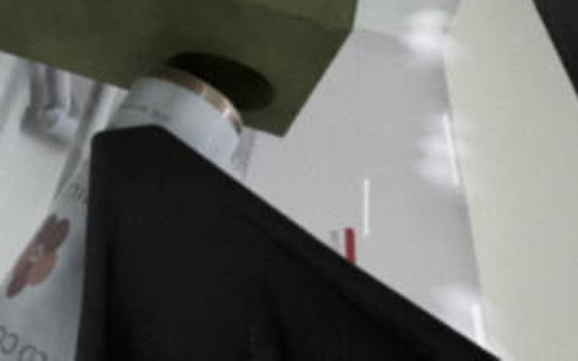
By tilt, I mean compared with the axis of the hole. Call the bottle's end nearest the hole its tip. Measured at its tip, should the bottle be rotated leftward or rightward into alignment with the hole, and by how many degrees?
Leftward, 12°
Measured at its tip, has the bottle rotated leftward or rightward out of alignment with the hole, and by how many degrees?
Rightward, 12°
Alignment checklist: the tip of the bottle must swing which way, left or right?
left
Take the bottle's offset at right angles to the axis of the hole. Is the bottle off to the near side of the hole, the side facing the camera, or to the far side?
near
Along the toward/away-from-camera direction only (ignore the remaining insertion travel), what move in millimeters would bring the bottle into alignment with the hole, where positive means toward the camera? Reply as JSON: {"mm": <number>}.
{"mm": -2.2}
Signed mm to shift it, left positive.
-4.0 mm
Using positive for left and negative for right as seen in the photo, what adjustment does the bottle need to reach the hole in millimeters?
-4.0 mm
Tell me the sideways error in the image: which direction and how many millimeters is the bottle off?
Left, 4.0 mm
